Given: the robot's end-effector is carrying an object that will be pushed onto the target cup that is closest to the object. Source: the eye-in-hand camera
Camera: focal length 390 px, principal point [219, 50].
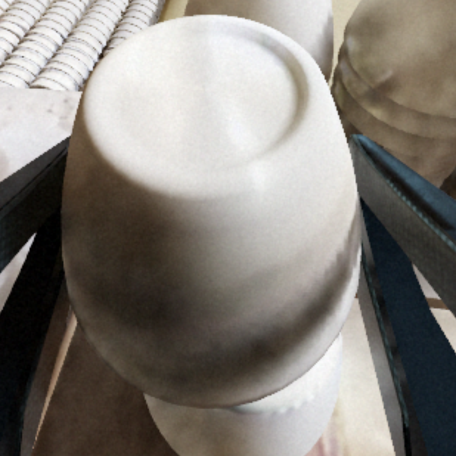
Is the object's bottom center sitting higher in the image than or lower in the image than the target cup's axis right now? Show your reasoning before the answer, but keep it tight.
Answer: Bottom at [213, 221], target cup at [246, 304]
Gap along the axis ≈ 23.6 mm
Pushed straight on, it lands at [213, 251]
Its miss has a component of 52.7 px toward the top of the picture
Scale that way ≈ 4.06 px/mm
Offset = 52.7 / 4.06 = 13.0 mm
=> higher
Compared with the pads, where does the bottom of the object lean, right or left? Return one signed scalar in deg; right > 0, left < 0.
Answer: 1
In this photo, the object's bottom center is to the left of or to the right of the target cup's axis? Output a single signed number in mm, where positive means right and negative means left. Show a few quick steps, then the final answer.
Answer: Bottom at [213, 221], target cup at [246, 304]
Gap along the axis ≈ 23.6 mm
Pushed straight on, it lands at [213, 251]
Its miss has a component of 32.1 px left
Scale that way ≈ 3.61 px/mm
Offset = 32.1 / 3.61 = 8.9 mm
=> -8.9
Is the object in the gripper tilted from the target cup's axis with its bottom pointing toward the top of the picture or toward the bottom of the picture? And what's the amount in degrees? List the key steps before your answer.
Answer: Bottom at [213, 221]
30 mm back along its center line: [208, 146]
If it were straight, that would be at [211, 161]
The difference has a component of 15.3 px toward the top of the picture
At about 4.73 px/mm, that's 15.3 / 4.73 = 3.2 mm
Its tail end leans asin(3.2 / 30) = 6° that way, so its bottom points toward the bottom of the picture
=> down, 6 degrees
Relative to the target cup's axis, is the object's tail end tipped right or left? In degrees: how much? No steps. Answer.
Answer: left, 1 degree
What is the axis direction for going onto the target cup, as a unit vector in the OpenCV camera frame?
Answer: [0.00, 0.69, 0.72]
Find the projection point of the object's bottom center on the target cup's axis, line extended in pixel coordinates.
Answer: [252, 281]
